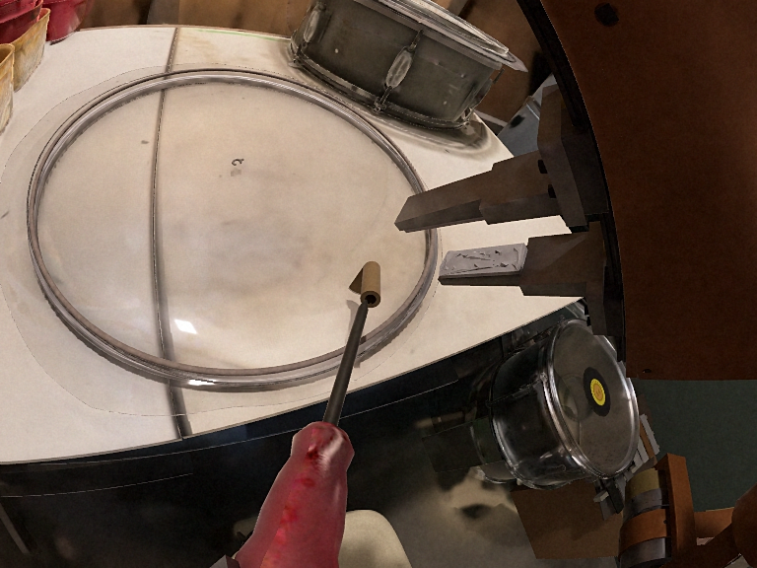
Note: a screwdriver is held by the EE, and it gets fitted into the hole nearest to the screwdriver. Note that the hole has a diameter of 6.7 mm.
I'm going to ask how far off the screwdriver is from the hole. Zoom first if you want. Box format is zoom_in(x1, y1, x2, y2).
zoom_in(340, 280, 440, 380)
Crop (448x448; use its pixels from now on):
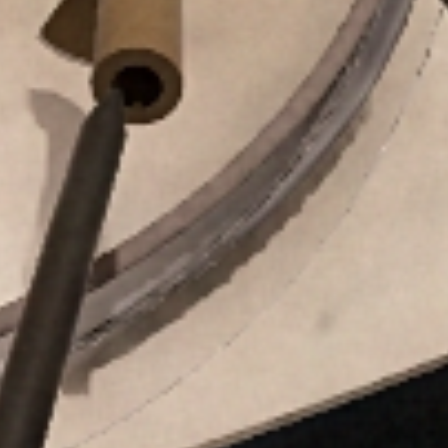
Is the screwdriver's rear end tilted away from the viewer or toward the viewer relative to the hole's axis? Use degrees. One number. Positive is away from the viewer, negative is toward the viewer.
1
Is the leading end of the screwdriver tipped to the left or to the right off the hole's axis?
right
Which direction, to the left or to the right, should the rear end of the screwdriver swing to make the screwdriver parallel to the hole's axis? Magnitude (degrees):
7 degrees right
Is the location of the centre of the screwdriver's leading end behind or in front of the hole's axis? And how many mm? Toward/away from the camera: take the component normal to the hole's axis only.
0.6 mm in front
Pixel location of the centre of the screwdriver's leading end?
x=115, y=92
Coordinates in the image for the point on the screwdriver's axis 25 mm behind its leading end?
x=81, y=206
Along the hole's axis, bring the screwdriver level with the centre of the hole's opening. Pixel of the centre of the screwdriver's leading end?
x=115, y=81
